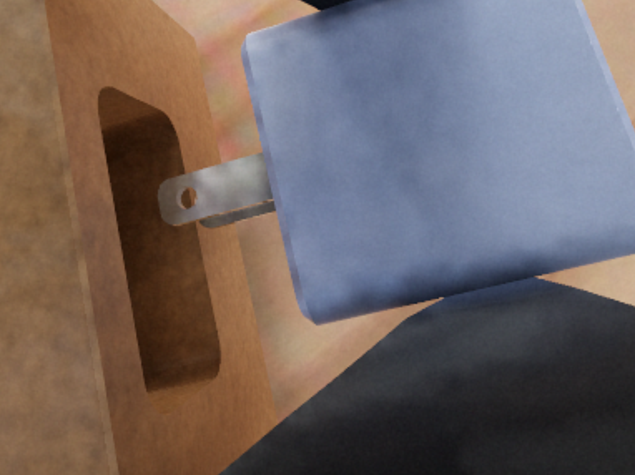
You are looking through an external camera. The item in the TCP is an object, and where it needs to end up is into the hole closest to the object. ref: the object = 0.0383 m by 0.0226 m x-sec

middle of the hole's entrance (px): (165, 238)
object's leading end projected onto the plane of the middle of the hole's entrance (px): (173, 210)
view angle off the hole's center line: 66°
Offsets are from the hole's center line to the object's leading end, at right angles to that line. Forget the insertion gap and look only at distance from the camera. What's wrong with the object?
Too far from the camera.
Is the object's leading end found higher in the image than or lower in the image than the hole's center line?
higher
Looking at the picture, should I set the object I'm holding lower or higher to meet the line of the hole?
lower
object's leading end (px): (181, 208)
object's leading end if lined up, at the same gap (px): (173, 236)
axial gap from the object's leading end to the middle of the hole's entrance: 1 mm
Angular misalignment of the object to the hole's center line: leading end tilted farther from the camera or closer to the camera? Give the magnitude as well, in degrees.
farther, 1°
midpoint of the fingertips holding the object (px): (430, 145)
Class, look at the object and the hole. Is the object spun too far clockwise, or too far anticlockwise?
clockwise
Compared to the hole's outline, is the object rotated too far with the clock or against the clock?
with
